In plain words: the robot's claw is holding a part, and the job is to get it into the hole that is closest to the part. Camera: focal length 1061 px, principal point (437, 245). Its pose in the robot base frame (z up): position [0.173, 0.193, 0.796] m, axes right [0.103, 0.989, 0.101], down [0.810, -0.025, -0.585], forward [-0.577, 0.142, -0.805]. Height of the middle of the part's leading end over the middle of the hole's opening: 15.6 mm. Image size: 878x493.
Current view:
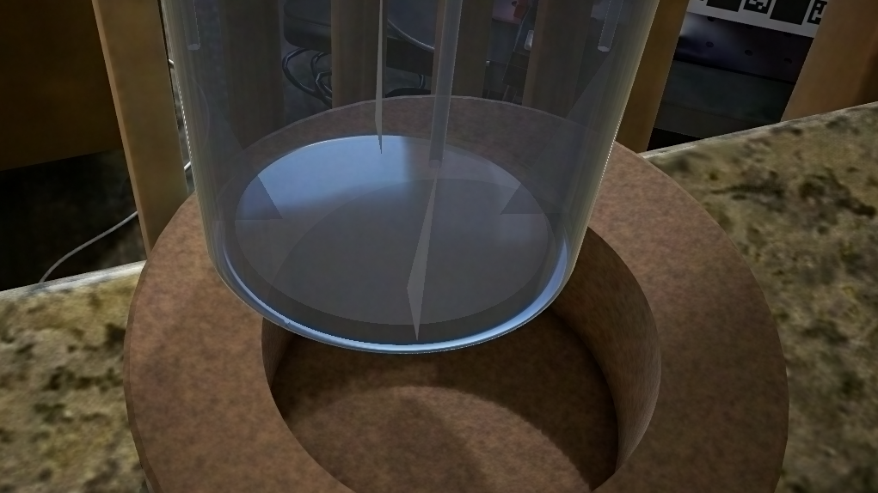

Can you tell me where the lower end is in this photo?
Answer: (392, 231)

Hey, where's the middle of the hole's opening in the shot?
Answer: (464, 333)

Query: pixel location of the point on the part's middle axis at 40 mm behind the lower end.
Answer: (405, 47)

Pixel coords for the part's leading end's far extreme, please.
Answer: (416, 135)

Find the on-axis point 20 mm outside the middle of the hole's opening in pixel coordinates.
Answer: (477, 277)

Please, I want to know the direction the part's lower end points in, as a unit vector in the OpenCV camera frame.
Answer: [-0.08, 0.78, 0.62]

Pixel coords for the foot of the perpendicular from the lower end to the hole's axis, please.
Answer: (474, 290)

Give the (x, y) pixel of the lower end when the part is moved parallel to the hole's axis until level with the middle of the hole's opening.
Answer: (387, 275)

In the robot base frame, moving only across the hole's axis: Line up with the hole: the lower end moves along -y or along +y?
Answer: +y

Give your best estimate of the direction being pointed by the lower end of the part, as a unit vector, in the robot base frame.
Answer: [0.27, -0.01, -0.96]

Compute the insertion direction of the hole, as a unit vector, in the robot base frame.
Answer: [0.00, 0.00, -1.00]

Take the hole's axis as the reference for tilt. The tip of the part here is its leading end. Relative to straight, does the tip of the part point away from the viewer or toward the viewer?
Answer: toward

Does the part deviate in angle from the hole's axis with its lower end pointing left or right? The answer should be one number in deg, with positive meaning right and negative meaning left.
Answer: 3

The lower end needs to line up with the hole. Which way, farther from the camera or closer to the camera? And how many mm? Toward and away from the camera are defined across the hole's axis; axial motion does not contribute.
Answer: Closer, 10.7 mm

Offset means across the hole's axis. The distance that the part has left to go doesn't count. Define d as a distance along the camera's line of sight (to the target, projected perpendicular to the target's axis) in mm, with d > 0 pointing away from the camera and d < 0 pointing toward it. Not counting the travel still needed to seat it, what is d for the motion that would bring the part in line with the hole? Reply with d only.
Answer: -10.7
